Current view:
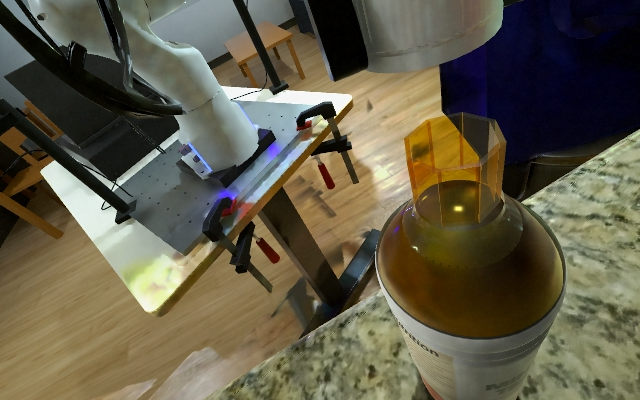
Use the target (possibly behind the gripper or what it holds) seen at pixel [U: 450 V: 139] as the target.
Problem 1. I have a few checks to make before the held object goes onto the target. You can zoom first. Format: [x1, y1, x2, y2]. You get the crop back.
[320, 0, 560, 240]
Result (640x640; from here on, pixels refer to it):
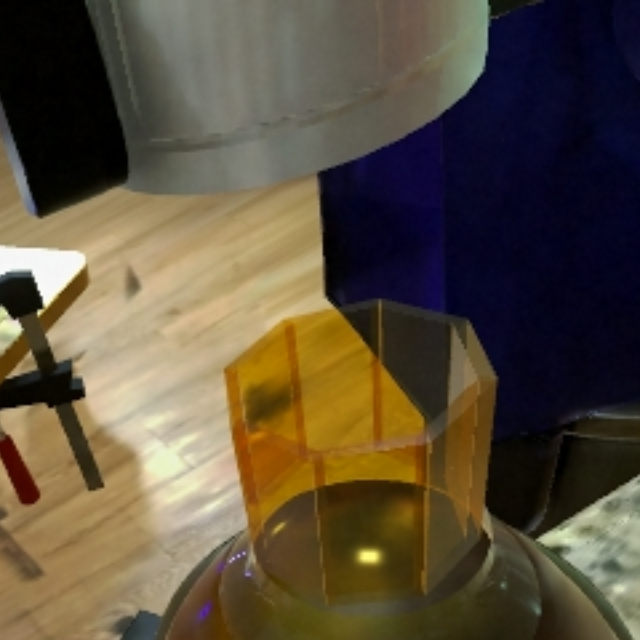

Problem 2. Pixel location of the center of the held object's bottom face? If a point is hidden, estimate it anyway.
[270, 99]

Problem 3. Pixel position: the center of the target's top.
[347, 372]

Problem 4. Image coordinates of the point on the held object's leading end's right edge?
[486, 40]

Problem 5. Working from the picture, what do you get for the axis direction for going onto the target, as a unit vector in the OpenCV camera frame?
[0.33, 0.66, 0.67]

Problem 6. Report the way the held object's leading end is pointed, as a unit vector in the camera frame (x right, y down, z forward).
[0.33, 0.67, 0.66]

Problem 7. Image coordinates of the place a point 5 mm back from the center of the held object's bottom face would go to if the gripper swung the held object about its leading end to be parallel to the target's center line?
[263, 32]

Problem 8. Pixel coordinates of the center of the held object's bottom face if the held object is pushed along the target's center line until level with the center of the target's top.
[297, 362]

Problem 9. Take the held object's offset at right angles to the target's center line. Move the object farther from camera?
No

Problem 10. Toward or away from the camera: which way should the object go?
Toward the camera

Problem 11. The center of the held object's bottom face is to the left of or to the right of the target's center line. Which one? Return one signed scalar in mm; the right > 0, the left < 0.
-4.6

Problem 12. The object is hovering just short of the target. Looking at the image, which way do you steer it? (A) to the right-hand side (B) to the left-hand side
A
